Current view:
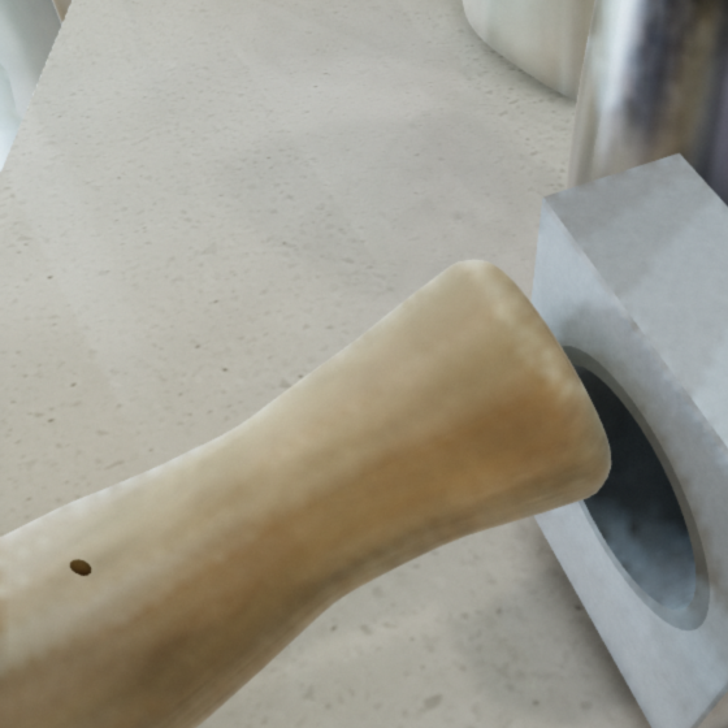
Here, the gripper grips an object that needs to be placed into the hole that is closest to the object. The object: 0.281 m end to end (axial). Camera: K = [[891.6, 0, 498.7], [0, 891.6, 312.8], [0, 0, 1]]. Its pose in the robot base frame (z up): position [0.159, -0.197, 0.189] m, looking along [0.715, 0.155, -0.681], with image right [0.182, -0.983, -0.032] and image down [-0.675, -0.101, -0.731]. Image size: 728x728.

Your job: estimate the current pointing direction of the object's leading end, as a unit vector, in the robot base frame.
[0.59, -0.77, 0.24]
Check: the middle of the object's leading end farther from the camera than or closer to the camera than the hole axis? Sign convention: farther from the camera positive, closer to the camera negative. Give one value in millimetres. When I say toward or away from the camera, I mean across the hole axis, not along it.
-9
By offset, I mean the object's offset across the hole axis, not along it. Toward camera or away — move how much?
9 mm away from the camera.
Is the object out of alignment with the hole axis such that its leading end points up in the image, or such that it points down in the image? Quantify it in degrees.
up, 9°
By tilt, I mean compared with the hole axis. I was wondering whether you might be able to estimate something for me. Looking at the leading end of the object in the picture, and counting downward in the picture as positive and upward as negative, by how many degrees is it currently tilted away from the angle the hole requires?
-9°
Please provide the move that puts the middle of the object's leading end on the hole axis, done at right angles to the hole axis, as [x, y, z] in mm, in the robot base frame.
[-11.8, -8.9, -21.1]
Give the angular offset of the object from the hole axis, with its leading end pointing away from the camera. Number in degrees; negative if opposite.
-11
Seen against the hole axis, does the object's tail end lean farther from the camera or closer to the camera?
farther
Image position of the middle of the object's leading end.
[549, 360]
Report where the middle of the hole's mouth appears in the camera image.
[617, 485]
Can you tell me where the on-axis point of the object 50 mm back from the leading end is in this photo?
[287, 516]
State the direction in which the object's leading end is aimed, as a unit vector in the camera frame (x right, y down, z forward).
[0.86, -0.50, 0.15]
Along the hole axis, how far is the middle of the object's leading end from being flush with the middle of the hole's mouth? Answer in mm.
6 mm
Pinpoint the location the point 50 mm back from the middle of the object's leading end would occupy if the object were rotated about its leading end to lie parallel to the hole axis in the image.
[262, 472]
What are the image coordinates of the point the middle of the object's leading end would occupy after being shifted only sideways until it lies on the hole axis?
[589, 497]
